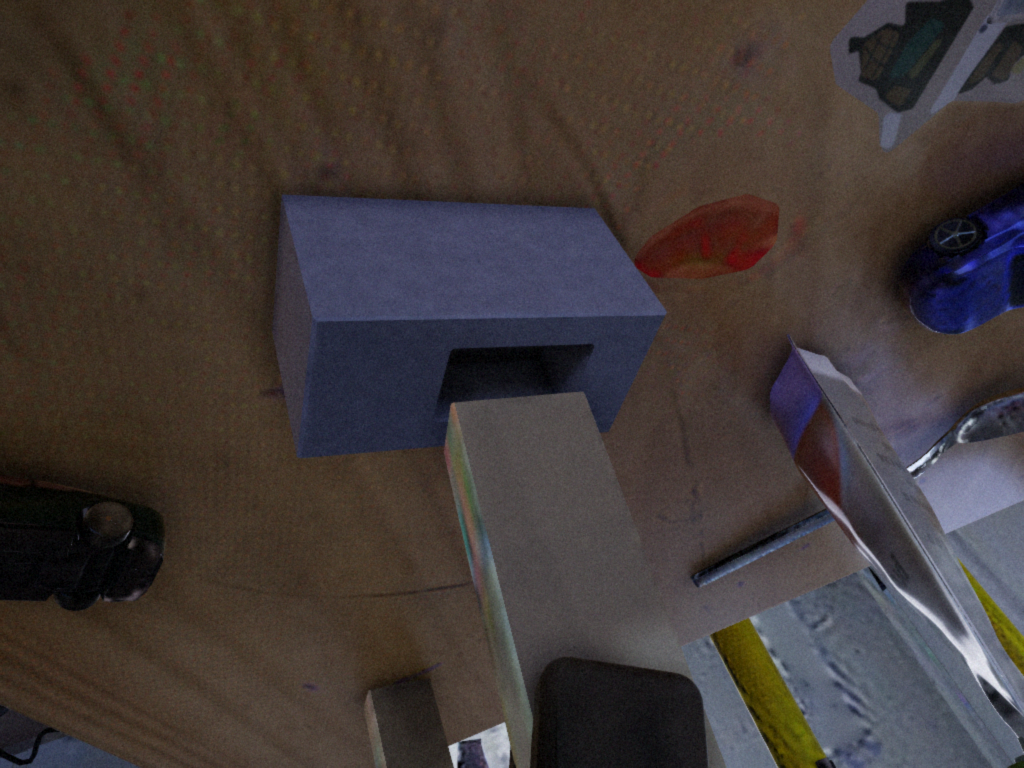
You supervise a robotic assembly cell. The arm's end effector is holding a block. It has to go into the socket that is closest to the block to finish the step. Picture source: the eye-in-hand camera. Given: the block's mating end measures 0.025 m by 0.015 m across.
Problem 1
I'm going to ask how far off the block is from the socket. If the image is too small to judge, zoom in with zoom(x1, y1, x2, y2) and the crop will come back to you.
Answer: zoom(310, 260, 730, 680)
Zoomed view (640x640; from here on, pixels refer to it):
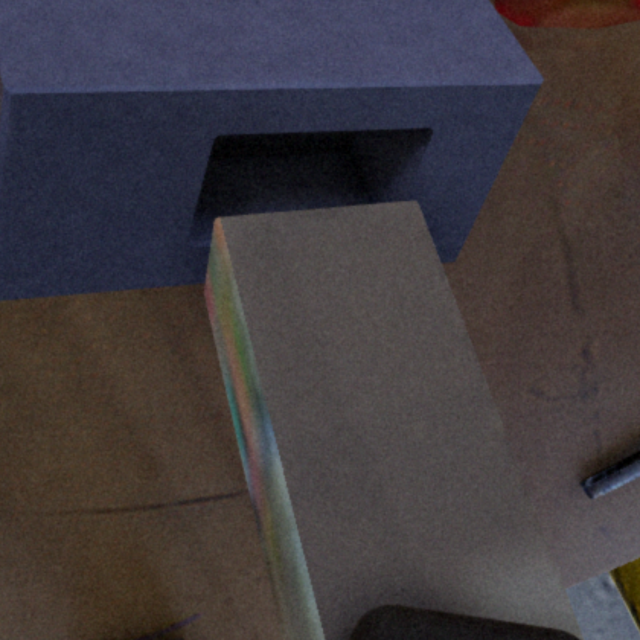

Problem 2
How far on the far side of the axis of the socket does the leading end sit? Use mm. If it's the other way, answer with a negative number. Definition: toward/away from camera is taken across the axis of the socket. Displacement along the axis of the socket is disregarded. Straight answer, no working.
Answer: 1.8

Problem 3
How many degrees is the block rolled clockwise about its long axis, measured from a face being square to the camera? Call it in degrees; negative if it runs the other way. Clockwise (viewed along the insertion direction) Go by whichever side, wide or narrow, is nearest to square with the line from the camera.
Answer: 18

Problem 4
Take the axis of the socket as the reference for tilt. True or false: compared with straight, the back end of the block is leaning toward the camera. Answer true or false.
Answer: false

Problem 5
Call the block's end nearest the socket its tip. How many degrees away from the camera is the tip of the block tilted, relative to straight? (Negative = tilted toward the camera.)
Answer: -2°

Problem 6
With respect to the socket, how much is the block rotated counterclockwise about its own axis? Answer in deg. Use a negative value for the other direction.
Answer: 7

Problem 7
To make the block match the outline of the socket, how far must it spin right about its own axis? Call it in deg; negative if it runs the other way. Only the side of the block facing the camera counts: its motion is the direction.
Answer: 7

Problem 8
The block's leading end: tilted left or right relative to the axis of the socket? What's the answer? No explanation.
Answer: Right

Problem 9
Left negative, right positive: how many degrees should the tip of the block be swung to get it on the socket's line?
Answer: -6°

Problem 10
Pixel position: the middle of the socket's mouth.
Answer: (309, 188)

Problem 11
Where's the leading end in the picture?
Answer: (308, 245)

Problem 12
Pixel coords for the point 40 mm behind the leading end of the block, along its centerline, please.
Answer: (399, 557)

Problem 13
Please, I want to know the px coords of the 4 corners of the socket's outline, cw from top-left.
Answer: (215, 135), (435, 127), (390, 233), (184, 248)

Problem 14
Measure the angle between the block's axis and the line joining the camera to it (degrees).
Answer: 55°

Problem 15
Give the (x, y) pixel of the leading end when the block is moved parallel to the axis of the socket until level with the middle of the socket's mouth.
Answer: (291, 206)
